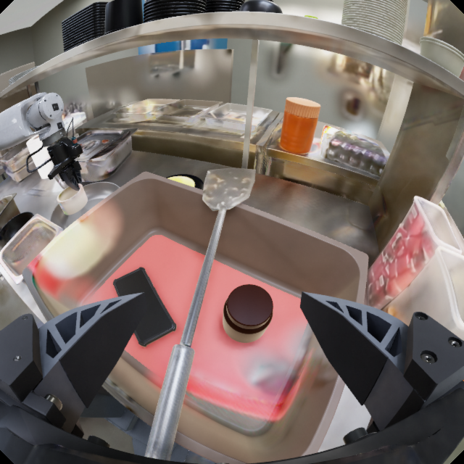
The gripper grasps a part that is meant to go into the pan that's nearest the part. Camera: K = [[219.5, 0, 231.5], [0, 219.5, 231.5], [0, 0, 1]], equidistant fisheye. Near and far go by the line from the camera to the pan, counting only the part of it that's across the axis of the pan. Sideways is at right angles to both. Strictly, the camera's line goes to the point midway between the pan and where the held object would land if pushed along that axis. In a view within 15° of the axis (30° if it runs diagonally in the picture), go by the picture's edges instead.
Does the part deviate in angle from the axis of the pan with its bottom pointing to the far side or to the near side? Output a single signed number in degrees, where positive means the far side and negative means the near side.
-3

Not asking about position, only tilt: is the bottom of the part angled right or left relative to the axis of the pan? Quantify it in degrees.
Right, 2°

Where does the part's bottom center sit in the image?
(75, 205)

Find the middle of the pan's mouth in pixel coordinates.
(84, 205)

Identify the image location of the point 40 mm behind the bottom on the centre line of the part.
(70, 194)

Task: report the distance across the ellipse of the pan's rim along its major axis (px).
78 px

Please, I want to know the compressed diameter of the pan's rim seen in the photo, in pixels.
41 px

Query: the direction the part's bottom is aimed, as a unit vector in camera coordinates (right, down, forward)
[0.01, 0.71, 0.71]

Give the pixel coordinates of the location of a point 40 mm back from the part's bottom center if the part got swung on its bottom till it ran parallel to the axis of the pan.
(70, 194)

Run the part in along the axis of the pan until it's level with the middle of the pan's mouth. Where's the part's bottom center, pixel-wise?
(76, 206)
